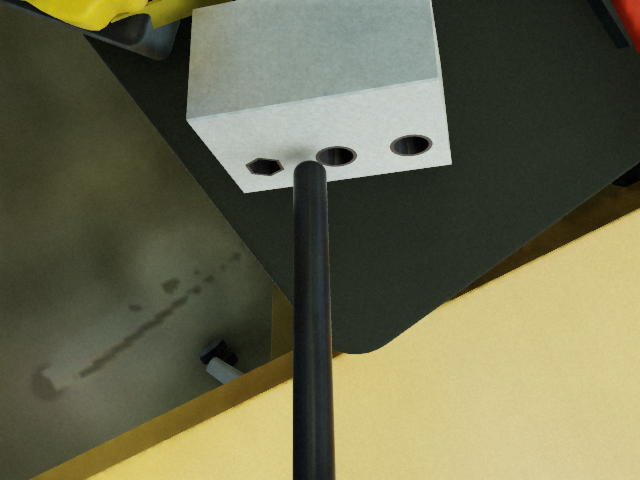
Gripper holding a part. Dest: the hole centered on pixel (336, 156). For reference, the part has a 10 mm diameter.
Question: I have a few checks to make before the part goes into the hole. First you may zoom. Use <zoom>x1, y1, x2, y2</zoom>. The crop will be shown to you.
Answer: <zoom>240, 120, 390, 270</zoom>
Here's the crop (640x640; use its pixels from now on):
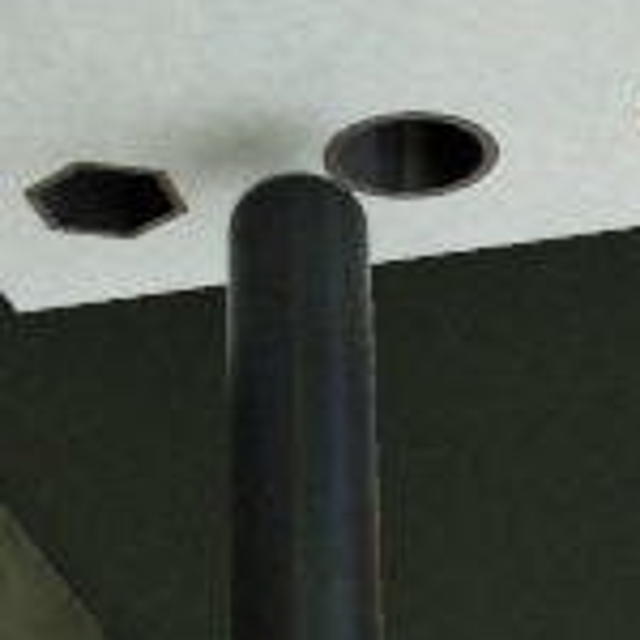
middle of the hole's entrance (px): (410, 156)
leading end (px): (298, 199)
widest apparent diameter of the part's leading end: 129 px
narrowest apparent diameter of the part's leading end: 81 px
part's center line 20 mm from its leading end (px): (301, 432)
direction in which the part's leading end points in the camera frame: [-0.02, -0.84, 0.54]
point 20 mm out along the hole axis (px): (420, 407)
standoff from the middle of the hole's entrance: 4.9 mm
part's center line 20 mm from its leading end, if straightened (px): (303, 457)
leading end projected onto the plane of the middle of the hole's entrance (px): (296, 139)
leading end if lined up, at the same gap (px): (413, 215)

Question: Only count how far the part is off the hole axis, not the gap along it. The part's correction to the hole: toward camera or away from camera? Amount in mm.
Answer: Away from camera, 3.0 mm.

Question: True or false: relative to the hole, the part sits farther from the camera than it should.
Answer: False

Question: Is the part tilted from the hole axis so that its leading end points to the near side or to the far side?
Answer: far side

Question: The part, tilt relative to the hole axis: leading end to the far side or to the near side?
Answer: far side
